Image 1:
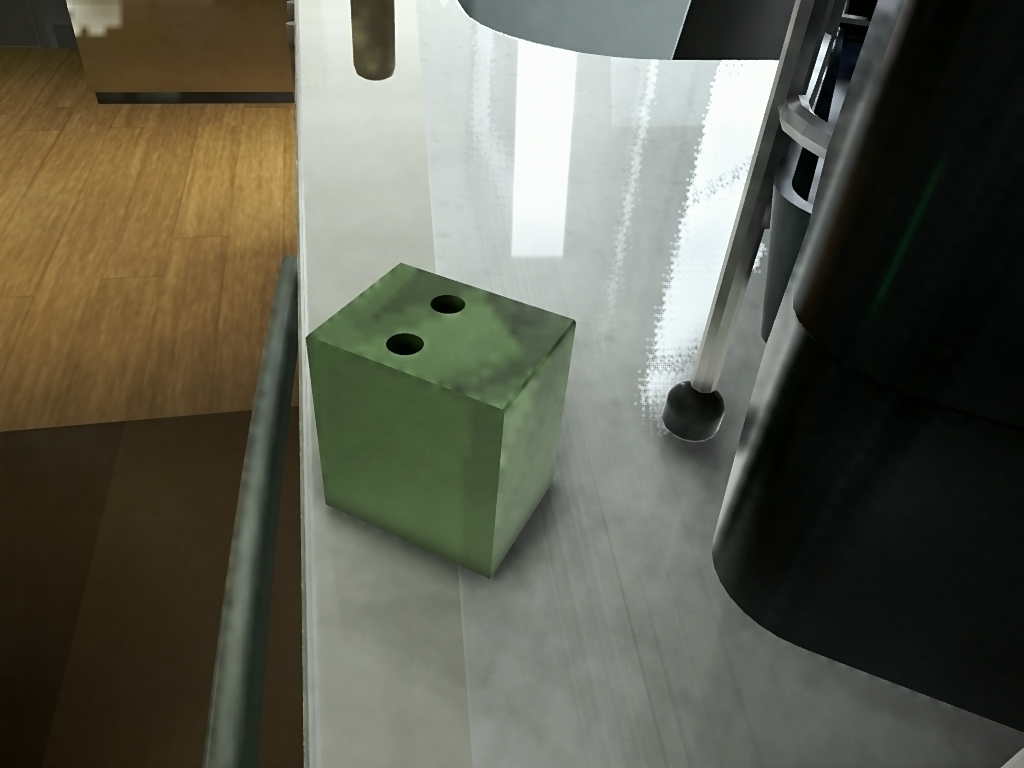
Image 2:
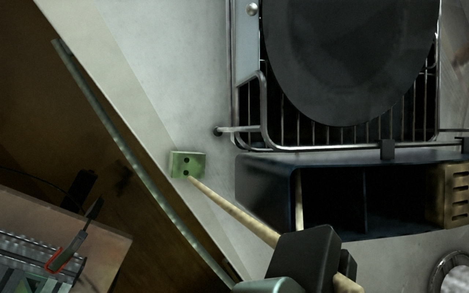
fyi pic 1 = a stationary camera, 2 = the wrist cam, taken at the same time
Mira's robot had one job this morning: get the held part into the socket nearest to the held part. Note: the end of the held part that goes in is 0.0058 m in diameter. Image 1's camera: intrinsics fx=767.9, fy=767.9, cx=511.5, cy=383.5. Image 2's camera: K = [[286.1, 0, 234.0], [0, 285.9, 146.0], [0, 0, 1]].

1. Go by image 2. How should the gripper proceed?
Shift the held part 0.004 m to the right. Then push it straight in.
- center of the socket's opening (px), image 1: [405, 344]
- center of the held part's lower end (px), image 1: [375, 76]
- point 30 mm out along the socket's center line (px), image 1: [401, 185]
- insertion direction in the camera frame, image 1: [-0.07, 0.78, 0.63]
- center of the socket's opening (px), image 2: [185, 172]
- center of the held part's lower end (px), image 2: [189, 178]
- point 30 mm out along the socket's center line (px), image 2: [190, 176]
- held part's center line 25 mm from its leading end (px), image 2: [194, 181]
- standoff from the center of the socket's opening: 0.046 m
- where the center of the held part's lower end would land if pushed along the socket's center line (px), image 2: [182, 172]
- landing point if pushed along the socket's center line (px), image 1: [385, 338]

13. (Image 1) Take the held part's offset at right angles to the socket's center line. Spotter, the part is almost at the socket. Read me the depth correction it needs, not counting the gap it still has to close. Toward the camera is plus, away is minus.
+2 mm
